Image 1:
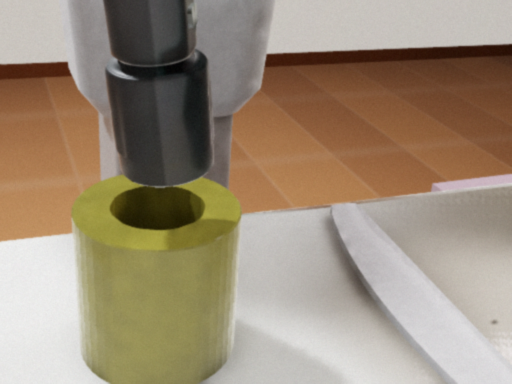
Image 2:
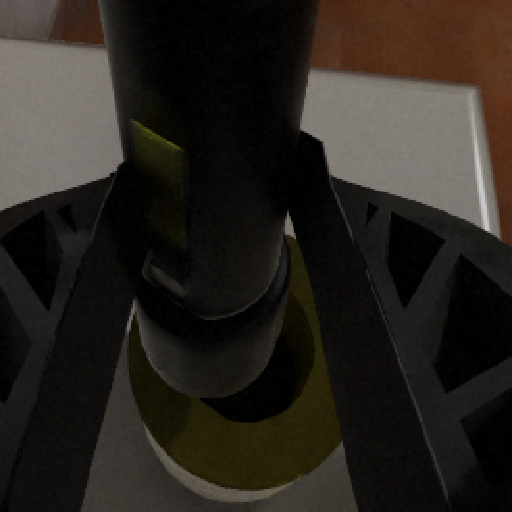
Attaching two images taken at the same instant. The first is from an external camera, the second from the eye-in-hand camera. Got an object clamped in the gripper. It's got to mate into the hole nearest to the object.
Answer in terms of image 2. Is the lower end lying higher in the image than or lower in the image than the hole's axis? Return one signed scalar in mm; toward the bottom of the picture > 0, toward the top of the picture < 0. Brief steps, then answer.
Lower end at [209, 323], hole at [247, 343]
Gap along the axis ≈ 20.5 mm
Pushed straight in, it lands at [207, 343]
Its miss has a component of 0.6 px toward the bottom of the picture
Scale that way ≈ 4.46 px/mm
Offset = 0.6 / 4.46 = 0.1 mm
=> 0.1
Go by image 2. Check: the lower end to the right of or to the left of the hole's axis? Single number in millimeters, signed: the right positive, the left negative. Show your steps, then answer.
Lower end at [209, 323], hole at [247, 343]
Gap along the axis ≈ 20.5 mm
Pushed straight in, it lands at [207, 343]
Its miss has a component of 39.6 px to the left
Scale that way ≈ 4.04 px/mm
Offset = 39.6 / 4.04 = 9.8 mm
=> -9.8
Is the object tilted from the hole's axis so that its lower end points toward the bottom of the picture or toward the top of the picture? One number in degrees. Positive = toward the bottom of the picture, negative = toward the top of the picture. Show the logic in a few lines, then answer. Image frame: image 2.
Lower end at [209, 323]
50 mm back along its center line: [209, 218]
If it were straight, that would be at [216, 252]
The difference has a component of 33.8 px toward the top of the picture
At about 5.83 px/mm, that's 33.8 / 5.83 = 5.8 mm
Its top leans asin(5.8 / 50) = 7° that way, so its lower end points toward the bottom of the picture
=> 7
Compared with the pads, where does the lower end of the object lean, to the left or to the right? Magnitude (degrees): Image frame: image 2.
0°
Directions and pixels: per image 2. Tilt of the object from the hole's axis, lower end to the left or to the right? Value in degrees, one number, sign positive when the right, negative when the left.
1
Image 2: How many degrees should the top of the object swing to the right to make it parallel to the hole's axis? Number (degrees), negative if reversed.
1
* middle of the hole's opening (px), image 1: [158, 206]
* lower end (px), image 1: [167, 164]
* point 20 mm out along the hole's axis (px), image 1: [158, 154]
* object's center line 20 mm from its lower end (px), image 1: [161, 108]
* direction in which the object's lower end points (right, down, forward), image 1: [0.03, 0.86, 0.51]
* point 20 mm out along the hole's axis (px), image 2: [253, 324]
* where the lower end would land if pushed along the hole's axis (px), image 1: [167, 219]
